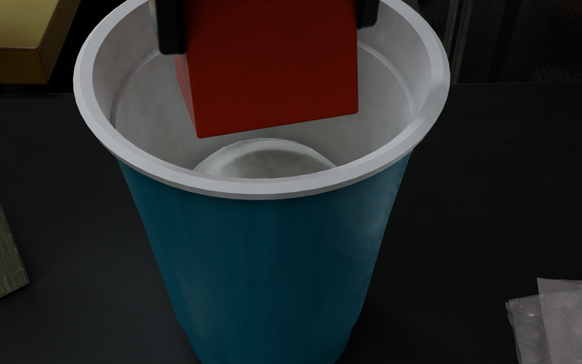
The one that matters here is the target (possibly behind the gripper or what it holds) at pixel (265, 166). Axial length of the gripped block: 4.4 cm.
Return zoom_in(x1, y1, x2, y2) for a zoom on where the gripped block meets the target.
zoom_in(100, 0, 390, 290)
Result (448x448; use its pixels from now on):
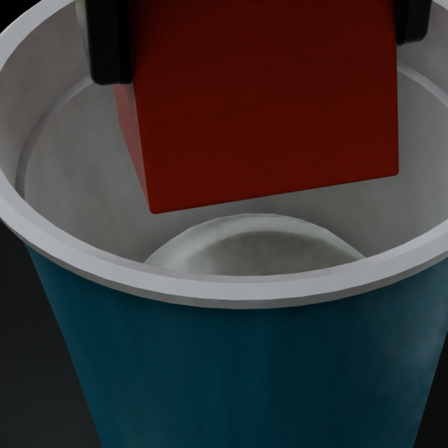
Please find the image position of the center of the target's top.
(254, 257)
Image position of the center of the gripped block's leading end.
(250, 150)
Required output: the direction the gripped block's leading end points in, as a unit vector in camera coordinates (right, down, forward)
[0.06, 0.88, 0.48]
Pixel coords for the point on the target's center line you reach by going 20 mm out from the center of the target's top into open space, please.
(252, 181)
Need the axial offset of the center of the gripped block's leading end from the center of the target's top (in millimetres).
26.2
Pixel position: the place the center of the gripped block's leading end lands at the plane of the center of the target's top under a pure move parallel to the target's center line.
(253, 252)
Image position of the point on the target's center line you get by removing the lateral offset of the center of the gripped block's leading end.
(252, 155)
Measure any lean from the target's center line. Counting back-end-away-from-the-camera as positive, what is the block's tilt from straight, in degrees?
17 degrees
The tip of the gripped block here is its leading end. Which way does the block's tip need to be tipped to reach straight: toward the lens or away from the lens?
Away from the lens, by 17°.
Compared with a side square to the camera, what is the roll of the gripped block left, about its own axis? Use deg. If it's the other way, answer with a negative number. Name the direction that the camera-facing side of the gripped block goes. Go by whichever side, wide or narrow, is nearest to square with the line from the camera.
-11
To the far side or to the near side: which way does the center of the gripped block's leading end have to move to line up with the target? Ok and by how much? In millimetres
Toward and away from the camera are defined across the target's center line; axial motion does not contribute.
1.6 mm to the near side
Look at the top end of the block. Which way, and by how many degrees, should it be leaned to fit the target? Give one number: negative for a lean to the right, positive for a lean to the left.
-3°
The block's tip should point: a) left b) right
a
